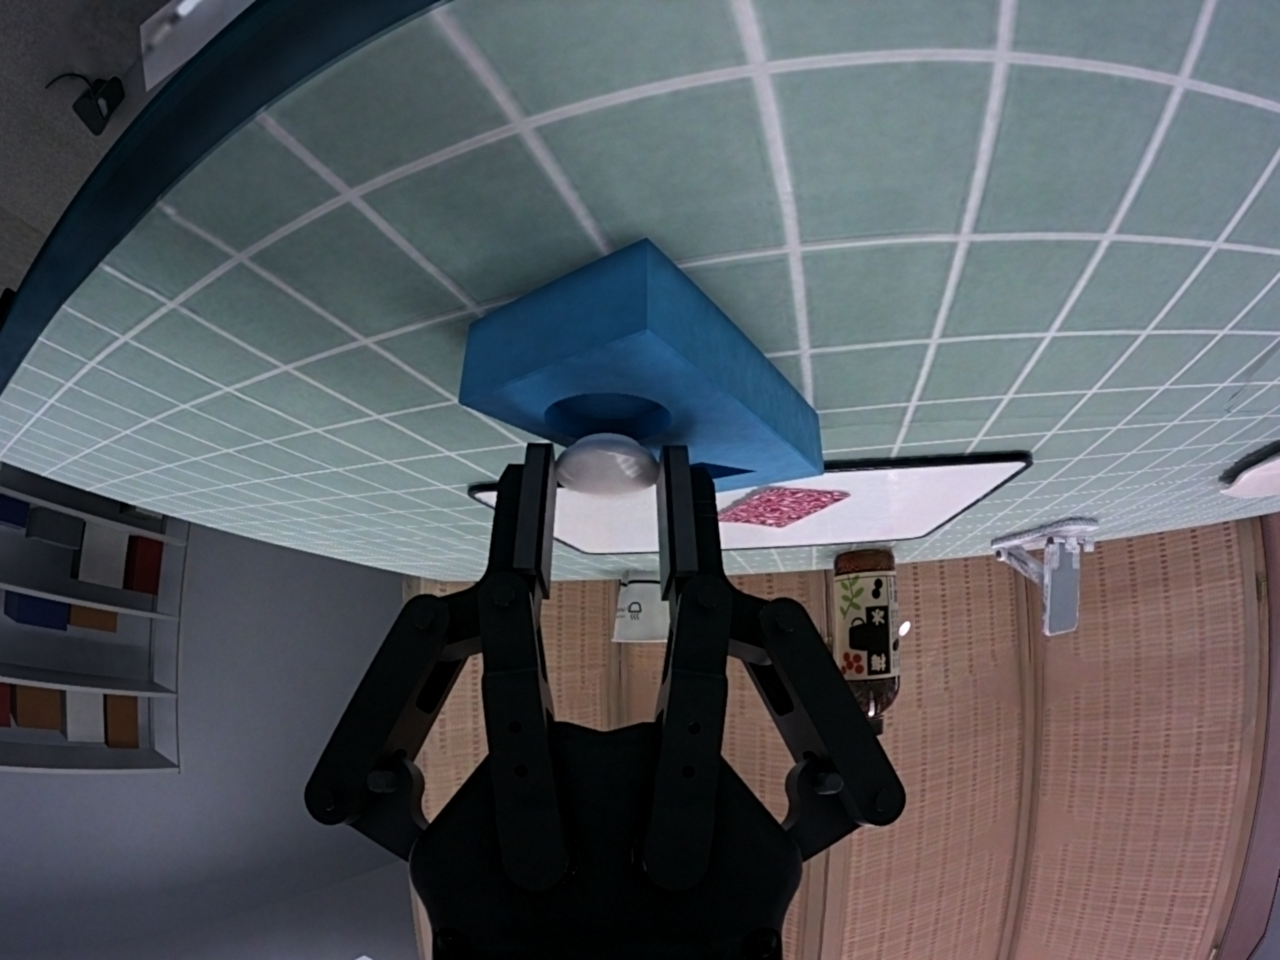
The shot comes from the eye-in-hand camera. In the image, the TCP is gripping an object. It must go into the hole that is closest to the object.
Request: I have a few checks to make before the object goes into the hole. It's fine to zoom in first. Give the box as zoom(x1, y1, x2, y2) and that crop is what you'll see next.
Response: zoom(470, 310, 710, 550)
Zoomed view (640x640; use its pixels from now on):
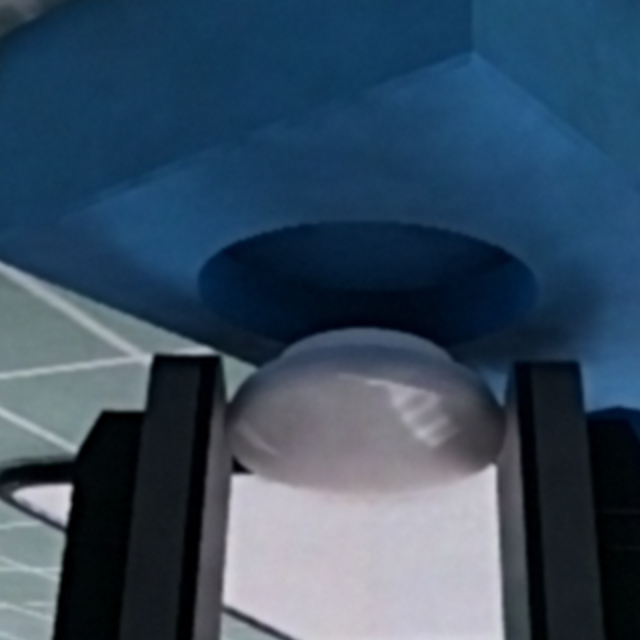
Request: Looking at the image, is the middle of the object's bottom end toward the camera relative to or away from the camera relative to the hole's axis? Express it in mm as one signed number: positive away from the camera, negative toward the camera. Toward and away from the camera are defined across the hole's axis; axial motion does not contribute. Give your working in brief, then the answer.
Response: Leading end at [365, 373], hole at [367, 293]
Gap along the axis ≈ 2.4 mm
Pushed straight in, it lands at [366, 352]
Its miss has a component of 59.0 px away from the camera
Scale that way ≈ 3.56 px/mm
Offset = 59.0 / 3.56 = 16.6 mm
=> 16.6
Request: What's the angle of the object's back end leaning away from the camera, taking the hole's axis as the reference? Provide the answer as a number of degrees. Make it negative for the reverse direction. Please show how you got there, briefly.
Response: Leading end at [365, 373]
10 mm back along its center line: [364, 459]
If it were straight, that would be at [363, 464]
The difference has a component of 4.1 px toward the camera
At about 2.64 px/mm, that's 4.1 / 2.64 = 1.6 mm
Its back end leans asin(1.6 / 10) = 9° that way, so its leading end points away from the camera
=> -9
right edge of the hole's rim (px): [537, 298]
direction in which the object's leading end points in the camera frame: [-0.01, -0.91, 0.42]
